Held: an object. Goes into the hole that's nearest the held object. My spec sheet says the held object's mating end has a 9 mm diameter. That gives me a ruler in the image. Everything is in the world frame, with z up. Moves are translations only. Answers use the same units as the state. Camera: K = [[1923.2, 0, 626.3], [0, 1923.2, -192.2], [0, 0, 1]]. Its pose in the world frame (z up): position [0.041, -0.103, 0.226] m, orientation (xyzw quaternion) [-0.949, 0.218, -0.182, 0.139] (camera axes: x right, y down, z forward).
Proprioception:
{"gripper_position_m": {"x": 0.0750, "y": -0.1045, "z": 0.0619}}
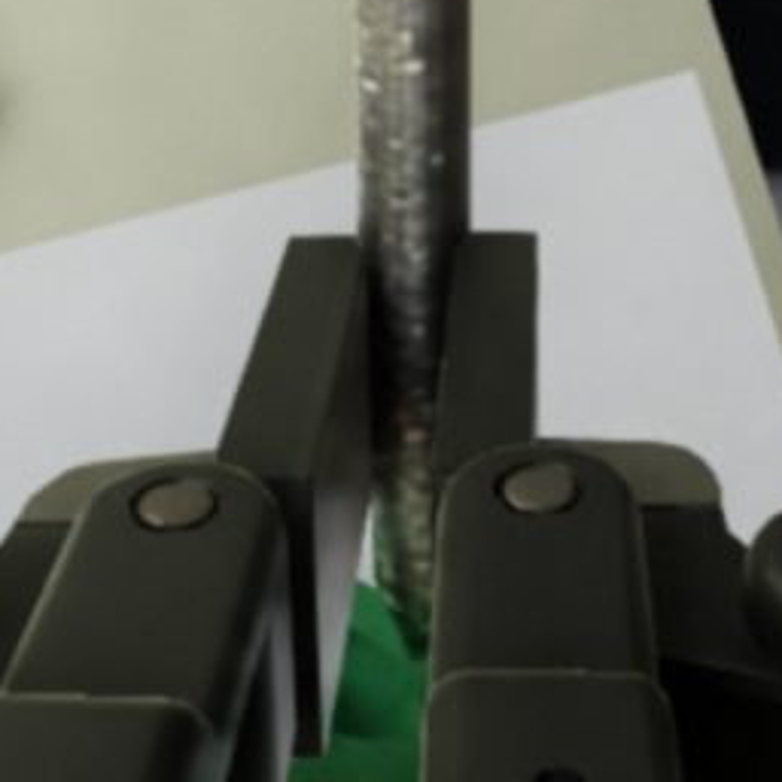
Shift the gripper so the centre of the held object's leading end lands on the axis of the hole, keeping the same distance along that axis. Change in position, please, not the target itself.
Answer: {"x": -0.0060, "y": 0.0031, "z": 0.0042}
